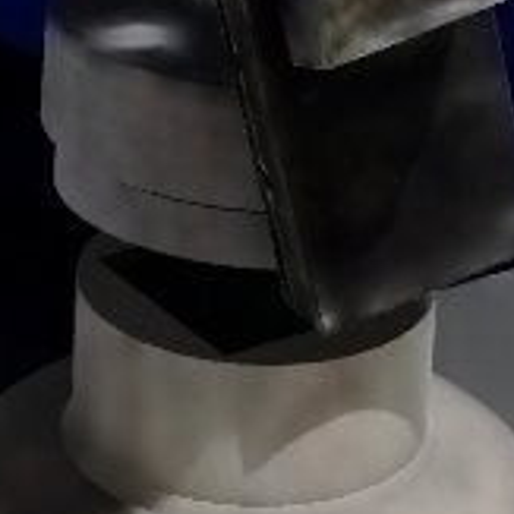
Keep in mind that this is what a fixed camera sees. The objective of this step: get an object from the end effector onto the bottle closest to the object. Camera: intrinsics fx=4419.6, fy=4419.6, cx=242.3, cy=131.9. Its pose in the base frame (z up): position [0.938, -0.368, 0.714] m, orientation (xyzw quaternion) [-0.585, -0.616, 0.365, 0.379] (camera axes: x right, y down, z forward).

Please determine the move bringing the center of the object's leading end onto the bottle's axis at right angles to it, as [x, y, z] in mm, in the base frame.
[4.1, 0.2, 0.0]

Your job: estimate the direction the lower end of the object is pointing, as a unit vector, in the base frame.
[0.09, -0.03, -1.00]

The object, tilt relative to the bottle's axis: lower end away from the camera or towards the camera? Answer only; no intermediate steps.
towards

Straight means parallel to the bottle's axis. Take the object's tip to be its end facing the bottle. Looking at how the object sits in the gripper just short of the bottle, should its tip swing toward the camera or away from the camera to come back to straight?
Its tip should swing 5° away from the camera.

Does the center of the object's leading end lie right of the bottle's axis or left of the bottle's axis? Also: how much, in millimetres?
0.2 mm left

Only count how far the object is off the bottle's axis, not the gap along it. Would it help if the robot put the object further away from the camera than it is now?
No

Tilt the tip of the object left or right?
Right
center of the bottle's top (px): (256, 276)
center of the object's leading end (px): (258, 187)
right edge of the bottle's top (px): (439, 285)
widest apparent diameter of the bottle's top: 358 px
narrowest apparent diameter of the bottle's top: 170 px
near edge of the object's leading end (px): (255, 268)
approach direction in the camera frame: [-0.04, 0.89, 0.45]
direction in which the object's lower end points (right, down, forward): [-0.07, 0.93, 0.37]

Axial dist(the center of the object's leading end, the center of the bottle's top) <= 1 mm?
no
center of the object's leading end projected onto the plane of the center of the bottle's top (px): (255, 254)
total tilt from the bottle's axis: 5°
